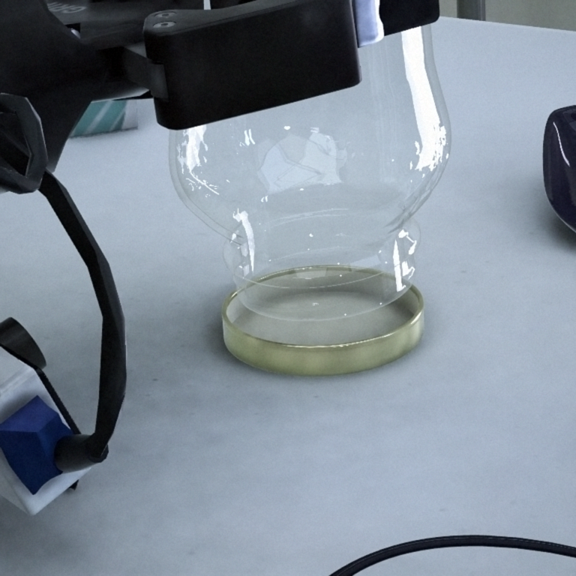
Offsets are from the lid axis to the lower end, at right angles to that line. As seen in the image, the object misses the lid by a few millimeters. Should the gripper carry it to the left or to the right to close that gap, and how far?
To the left, 2 mm

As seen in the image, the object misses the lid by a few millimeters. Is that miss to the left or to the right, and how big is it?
To the right, 2 mm

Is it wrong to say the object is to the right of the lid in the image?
No

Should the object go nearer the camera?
Yes

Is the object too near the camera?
No

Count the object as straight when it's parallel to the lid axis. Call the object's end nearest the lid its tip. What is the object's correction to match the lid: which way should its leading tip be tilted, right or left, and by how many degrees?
Left, 3.7 degrees
